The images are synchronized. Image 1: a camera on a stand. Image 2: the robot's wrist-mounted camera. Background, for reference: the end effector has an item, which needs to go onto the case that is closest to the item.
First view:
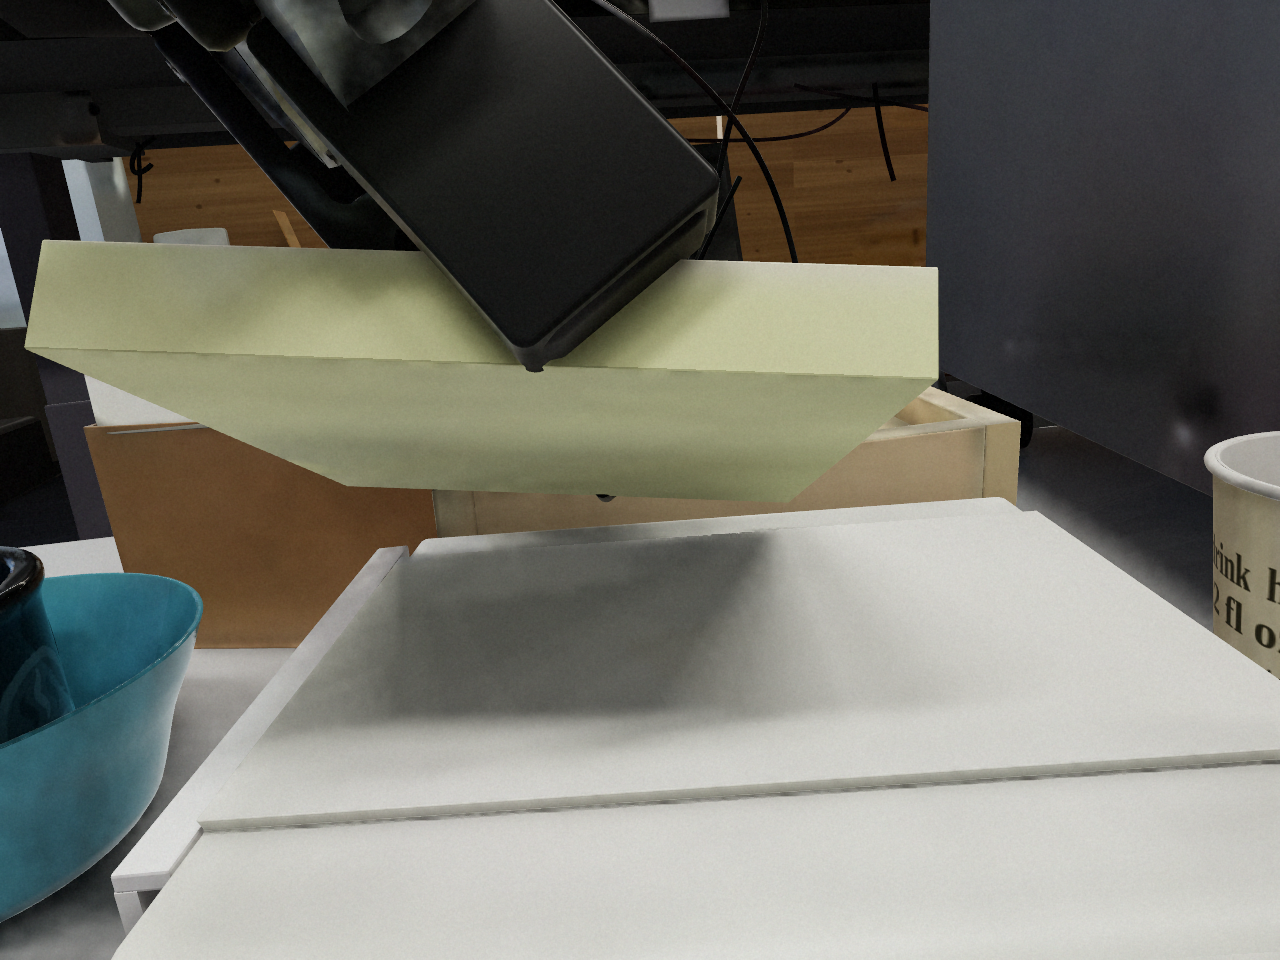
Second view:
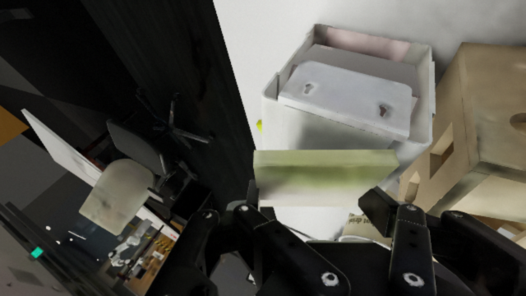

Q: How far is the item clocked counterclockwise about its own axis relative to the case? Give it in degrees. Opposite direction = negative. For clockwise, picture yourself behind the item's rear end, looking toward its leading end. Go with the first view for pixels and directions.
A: 0
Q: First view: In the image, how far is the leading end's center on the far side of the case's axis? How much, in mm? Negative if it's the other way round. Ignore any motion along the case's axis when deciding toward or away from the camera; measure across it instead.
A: -3.6
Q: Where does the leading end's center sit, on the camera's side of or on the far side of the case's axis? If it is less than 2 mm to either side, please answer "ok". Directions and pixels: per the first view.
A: camera's side
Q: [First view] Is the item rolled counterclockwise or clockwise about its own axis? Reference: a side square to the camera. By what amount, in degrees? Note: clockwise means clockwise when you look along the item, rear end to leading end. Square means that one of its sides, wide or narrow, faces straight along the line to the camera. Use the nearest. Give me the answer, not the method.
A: clockwise, 8°
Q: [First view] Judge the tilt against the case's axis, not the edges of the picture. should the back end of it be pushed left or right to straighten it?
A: left
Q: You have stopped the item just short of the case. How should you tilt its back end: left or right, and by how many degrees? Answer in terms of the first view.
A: Left, 7°
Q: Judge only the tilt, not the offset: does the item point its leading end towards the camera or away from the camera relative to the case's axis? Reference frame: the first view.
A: towards
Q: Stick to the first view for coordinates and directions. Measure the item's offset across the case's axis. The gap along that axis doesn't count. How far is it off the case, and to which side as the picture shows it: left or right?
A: 22.1 mm to the left
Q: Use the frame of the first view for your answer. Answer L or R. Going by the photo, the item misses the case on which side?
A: L
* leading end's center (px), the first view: [536, 452]
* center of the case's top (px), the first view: [714, 612]
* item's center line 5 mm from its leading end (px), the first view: [539, 414]
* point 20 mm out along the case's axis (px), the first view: [707, 476]
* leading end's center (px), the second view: [311, 177]
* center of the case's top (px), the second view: [321, 167]
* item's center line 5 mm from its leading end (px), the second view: [312, 184]
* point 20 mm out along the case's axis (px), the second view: [314, 187]
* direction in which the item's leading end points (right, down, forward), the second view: [0.01, -0.85, 0.52]
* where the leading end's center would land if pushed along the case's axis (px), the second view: [322, 150]
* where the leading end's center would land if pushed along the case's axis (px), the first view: [557, 637]
